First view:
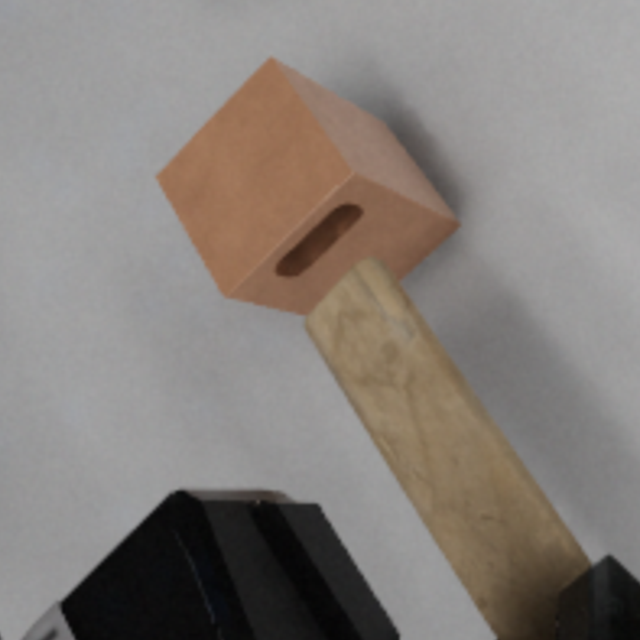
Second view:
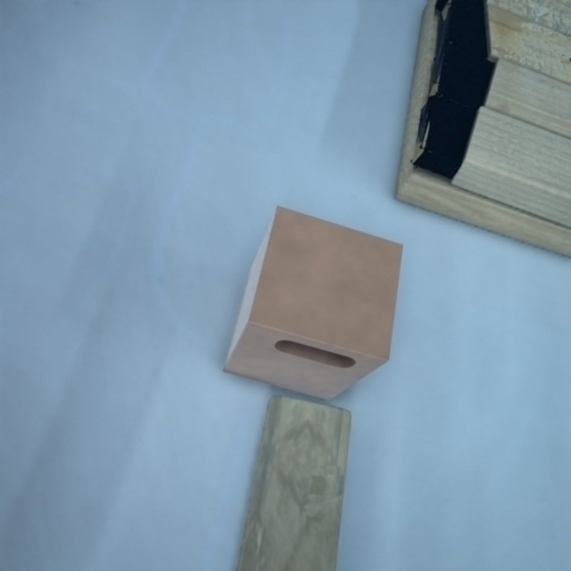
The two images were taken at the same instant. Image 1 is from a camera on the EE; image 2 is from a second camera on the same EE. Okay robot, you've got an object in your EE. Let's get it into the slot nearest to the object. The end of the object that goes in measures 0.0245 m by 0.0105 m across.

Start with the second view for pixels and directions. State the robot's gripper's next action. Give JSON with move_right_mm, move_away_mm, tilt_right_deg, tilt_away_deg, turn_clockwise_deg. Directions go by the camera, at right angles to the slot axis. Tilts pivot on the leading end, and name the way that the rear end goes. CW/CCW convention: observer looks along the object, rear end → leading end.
{"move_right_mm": -1.4, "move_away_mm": 5.6, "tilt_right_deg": -2, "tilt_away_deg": 4, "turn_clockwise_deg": 6}

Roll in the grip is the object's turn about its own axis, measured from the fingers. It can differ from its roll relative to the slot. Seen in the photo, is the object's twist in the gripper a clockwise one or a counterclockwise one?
It's a counterclockwise twist.

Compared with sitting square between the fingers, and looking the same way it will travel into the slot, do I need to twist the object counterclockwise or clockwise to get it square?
clockwise
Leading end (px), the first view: (342, 292)
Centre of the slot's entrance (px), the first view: (318, 241)
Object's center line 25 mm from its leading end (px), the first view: (396, 376)
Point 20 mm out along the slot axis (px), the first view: (360, 304)
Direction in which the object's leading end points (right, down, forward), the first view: [-0.51, -0.73, 0.45]
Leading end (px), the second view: (310, 405)
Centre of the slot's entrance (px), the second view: (314, 354)
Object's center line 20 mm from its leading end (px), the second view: (299, 476)
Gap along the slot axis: 17.6 mm
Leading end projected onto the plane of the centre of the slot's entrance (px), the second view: (320, 349)
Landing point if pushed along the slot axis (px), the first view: (305, 236)

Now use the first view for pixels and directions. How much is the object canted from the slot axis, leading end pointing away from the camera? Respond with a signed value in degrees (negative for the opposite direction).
+5

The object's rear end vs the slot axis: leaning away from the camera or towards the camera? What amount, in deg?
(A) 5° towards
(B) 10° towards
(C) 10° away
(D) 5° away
A

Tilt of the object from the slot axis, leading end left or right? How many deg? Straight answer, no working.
1° right
